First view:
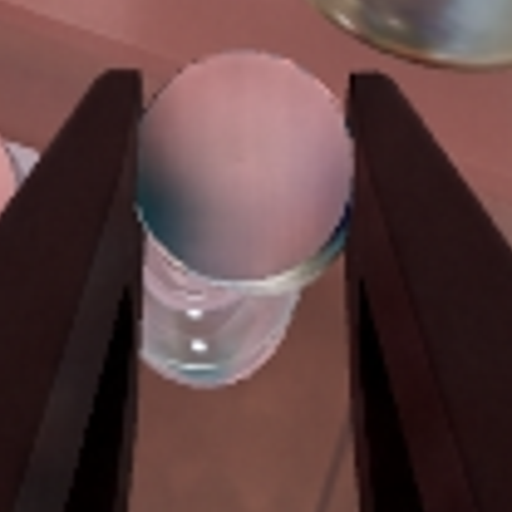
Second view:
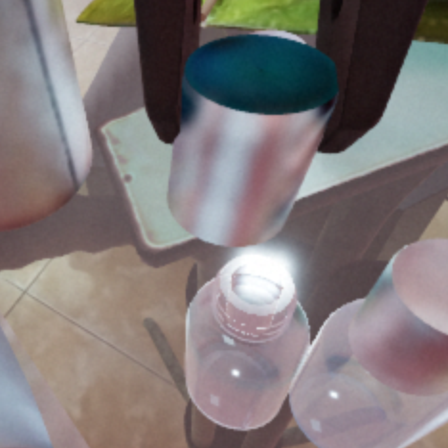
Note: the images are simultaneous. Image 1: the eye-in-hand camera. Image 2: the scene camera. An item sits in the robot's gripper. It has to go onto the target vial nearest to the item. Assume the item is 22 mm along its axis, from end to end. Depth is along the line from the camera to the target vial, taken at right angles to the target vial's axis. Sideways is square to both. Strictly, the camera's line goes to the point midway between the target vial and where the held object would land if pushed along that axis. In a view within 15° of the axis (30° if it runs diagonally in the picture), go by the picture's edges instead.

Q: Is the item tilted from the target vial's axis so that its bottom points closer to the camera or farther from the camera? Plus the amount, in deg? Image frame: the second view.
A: Closer, 5 degrees
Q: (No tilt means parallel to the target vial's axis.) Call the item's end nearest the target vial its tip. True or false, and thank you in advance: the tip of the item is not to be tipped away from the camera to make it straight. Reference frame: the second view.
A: False
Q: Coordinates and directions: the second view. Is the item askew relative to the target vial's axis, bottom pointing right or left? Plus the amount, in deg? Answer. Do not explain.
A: Left, 5 degrees
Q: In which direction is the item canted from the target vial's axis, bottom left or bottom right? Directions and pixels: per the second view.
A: Left
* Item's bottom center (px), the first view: (264, 192)
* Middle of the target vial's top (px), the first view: (196, 232)
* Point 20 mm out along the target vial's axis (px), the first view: (191, 196)
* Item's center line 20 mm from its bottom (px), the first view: (243, 167)
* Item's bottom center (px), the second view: (225, 201)
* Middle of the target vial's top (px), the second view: (255, 283)
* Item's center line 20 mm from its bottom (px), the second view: (256, 83)
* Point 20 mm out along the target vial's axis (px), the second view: (272, 214)
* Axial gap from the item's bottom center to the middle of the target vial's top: 22.1 mm
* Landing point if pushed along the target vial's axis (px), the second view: (217, 278)
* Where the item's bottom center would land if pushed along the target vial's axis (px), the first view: (260, 232)
